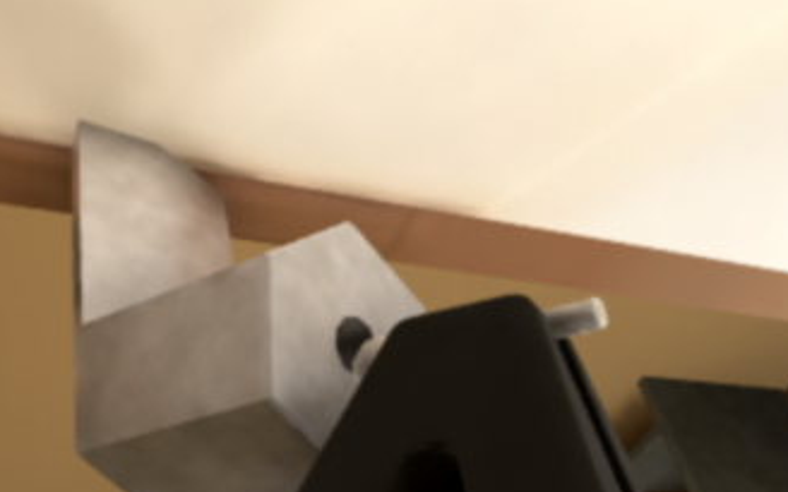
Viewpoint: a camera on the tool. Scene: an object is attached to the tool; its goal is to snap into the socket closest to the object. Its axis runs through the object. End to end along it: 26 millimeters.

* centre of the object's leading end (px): (362, 371)
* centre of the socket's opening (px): (356, 346)
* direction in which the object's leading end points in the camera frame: [-0.86, 0.24, 0.44]
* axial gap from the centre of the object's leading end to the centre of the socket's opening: 3.2 mm
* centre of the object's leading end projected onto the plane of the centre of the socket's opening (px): (338, 378)
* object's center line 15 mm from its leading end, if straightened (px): (486, 335)
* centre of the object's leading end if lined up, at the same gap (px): (380, 339)

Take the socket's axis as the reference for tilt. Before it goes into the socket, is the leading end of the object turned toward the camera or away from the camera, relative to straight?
toward

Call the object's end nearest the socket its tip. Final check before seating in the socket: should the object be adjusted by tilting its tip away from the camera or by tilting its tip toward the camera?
It should be adjusted by tilting its tip 4° away from the camera.

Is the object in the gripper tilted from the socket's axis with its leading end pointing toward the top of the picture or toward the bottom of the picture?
up

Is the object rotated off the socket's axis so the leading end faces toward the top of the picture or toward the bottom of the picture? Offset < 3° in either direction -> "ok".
ok

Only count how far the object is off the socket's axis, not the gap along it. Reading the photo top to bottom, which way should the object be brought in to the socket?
Toward the top

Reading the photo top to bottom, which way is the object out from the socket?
Toward the bottom

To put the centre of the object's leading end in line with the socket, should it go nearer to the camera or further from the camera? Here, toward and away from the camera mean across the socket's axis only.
further

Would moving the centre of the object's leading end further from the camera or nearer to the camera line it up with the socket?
further
